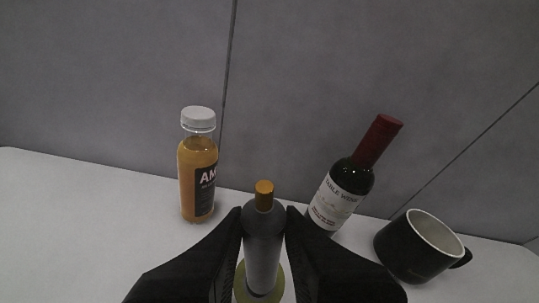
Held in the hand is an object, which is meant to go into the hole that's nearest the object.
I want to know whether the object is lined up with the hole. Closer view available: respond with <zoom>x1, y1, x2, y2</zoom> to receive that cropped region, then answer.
<zoom>210, 193, 320, 303</zoom>
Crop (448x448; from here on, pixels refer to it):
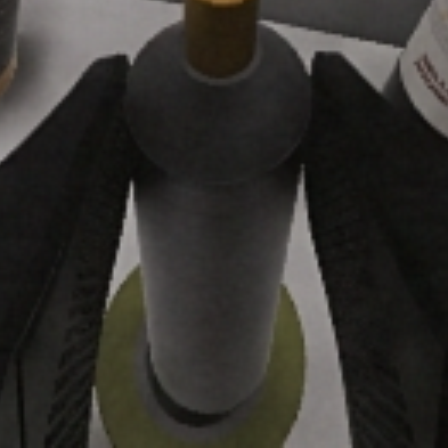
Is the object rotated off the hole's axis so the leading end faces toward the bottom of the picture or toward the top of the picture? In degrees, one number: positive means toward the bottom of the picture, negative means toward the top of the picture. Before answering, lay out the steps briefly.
Leading end at (210, 339)
50 mm back along its center line: (213, 240)
If it were straight, that would be at (214, 301)
The difference has a component of 62.3 px toward the top of the picture
At about 6.29 px/mm, that's 62.3 / 6.29 = 9.9 mm
Its rear end leans asin(9.9 / 50) = 11° that way, so its leading end points toward the bottom of the picture
Answer: 11
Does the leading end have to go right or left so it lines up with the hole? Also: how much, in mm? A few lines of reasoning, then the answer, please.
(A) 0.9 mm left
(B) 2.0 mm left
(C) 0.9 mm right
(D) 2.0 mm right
Leading end at (210, 339), hole at (201, 354)
Gap along the axis ≈ 26.3 mm
Pushed straight in, it lands at (209, 353)
Its miss has a component of 7.7 px right
Scale that way ≈ 3.85 px/mm
Offset = 7.7 / 3.85 = 2.0 mm
Answer: B
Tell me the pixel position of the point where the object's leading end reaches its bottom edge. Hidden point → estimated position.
(208, 415)
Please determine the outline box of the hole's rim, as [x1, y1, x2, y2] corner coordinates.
[145, 289, 256, 427]
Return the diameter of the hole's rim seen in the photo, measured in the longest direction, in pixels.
138
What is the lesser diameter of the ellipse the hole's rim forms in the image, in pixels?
110
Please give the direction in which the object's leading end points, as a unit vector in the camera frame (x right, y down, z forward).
[-0.04, 0.80, 0.59]
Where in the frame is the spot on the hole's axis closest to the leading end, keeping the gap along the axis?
(201, 341)
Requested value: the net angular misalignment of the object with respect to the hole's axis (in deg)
11
